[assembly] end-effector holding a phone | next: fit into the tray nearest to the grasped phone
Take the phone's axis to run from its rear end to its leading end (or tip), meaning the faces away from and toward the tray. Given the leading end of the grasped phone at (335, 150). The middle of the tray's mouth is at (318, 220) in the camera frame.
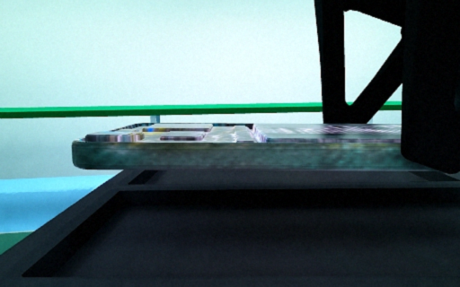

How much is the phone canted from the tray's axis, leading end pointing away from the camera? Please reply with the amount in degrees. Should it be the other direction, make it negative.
-1
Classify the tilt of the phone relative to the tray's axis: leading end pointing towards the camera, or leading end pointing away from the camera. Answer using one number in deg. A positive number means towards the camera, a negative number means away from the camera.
1
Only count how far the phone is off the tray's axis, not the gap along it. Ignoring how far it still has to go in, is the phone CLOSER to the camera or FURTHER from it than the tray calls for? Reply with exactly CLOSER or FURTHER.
FURTHER
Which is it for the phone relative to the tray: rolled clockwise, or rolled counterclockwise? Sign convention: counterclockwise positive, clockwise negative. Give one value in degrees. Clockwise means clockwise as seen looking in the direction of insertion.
1
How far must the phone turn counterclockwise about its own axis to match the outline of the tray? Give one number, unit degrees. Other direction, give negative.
-1
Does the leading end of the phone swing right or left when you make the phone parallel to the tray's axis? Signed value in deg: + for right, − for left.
1
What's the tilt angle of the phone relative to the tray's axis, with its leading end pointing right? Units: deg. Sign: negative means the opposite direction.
-1
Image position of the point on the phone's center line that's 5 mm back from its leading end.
(336, 137)
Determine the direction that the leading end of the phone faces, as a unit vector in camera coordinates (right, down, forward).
[0.00, 0.99, 0.13]
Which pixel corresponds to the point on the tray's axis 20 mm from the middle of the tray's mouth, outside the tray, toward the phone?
(320, 168)
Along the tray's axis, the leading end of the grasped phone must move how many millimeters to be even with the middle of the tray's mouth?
26.6 mm
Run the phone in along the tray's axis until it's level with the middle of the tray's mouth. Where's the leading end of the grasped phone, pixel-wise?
(333, 220)
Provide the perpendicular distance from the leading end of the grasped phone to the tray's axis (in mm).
5.7 mm
